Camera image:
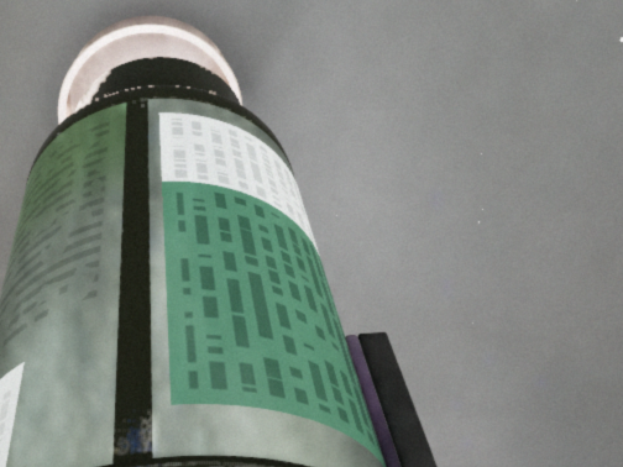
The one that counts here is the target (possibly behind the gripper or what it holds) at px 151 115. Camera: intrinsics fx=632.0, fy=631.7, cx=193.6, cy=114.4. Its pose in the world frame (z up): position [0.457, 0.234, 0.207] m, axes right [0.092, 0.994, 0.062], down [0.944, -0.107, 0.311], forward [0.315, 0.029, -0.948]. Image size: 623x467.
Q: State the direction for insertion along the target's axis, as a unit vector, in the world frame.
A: [0.00, 0.00, -1.00]
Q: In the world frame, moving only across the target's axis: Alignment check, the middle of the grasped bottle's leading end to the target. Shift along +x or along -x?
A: -x
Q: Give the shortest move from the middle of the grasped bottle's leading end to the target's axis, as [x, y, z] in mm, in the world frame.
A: [-2.2, -2.1, 0.0]
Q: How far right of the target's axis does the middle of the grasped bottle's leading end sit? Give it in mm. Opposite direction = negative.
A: 2
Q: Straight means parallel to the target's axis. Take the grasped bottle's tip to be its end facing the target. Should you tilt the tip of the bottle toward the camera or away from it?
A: away
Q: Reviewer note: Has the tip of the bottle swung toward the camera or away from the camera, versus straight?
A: The tip has swung 15° toward the camera.
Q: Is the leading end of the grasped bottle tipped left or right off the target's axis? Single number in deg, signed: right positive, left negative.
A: -1
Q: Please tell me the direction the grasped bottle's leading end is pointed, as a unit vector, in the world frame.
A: [-0.27, 0.02, -0.96]
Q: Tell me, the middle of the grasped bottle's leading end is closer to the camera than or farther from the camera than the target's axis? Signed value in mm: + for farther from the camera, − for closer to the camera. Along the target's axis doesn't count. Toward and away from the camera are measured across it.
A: 2
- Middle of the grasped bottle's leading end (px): [159, 132]
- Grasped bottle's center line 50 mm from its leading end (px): [164, 267]
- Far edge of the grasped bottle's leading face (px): [159, 197]
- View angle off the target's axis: 18°
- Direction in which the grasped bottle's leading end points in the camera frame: [-0.07, -0.55, 0.83]
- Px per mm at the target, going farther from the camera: 3.3
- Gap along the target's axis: 8 mm
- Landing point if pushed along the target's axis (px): [159, 122]
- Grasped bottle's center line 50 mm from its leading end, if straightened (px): [161, 214]
